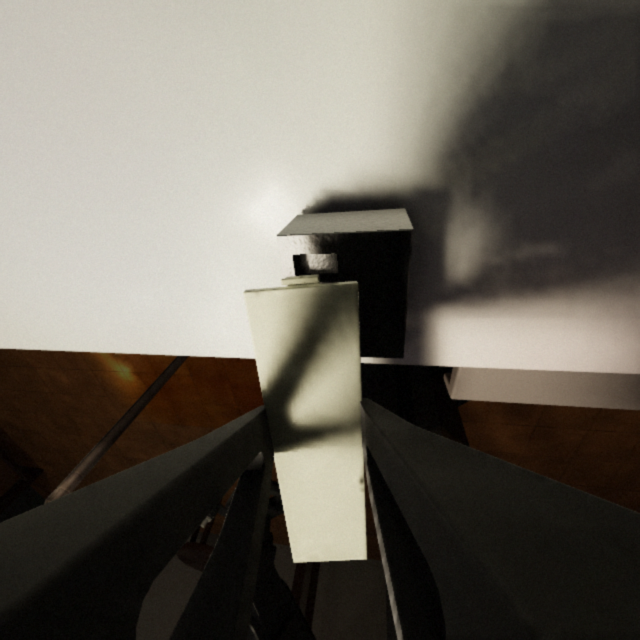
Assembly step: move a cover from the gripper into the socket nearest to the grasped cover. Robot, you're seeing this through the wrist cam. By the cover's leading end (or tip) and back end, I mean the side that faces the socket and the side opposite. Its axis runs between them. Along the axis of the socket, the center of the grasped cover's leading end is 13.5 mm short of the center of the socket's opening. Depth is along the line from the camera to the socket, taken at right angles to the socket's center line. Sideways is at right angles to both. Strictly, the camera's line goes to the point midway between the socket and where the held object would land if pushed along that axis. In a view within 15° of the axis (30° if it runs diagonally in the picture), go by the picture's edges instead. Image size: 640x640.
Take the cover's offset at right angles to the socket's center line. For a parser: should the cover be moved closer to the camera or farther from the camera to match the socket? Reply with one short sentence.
It should be moved farther from the camera.
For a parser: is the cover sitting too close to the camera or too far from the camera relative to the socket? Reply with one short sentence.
It is too close to the camera.
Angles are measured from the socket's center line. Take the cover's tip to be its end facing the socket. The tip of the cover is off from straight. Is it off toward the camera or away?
away
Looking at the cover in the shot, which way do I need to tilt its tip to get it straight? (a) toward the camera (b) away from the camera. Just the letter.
a
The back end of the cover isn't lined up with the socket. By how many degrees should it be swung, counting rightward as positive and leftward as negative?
-3.9°
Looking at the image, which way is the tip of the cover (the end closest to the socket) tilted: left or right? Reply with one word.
left
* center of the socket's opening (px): (315, 268)
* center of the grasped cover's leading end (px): (303, 280)
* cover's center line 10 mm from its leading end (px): (301, 289)
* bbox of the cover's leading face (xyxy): [286, 273, 320, 287]
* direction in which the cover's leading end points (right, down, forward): [0.00, -0.37, 0.93]
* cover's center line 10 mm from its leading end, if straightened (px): (295, 295)
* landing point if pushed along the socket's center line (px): (312, 263)
